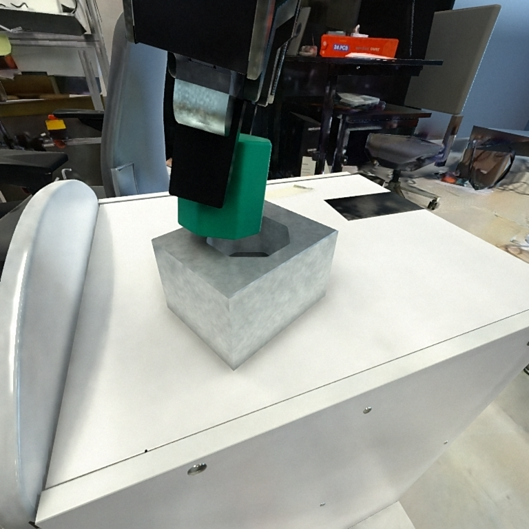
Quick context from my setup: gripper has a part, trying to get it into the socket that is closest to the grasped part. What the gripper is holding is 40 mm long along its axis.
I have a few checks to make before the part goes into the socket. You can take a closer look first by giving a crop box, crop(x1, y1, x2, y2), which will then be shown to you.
crop(100, 90, 340, 330)
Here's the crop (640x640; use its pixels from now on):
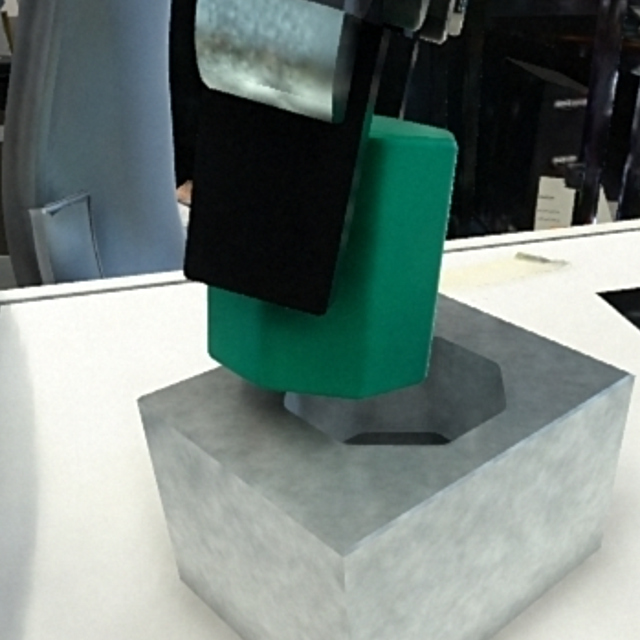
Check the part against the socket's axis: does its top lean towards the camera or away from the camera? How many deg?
7.4° away
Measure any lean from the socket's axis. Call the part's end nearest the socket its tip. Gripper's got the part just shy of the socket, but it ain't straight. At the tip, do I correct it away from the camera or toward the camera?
Away
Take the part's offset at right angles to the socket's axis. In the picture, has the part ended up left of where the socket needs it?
Yes
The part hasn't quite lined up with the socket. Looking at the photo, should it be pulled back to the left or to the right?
It should be pulled back to the right.
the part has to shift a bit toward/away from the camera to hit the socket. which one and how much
toward, 1.8 mm
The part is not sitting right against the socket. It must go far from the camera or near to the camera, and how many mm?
Near to the camera, by 1.8 mm.
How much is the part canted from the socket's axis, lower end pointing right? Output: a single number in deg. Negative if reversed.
-7.1
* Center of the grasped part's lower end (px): (321, 356)
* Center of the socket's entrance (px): (395, 384)
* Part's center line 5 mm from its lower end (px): (323, 330)
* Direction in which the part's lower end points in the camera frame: [-0.13, 0.88, 0.47]
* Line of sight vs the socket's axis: 59.9°
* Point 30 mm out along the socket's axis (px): (394, 226)
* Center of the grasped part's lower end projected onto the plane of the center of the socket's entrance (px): (323, 381)
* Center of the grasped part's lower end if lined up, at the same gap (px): (395, 359)
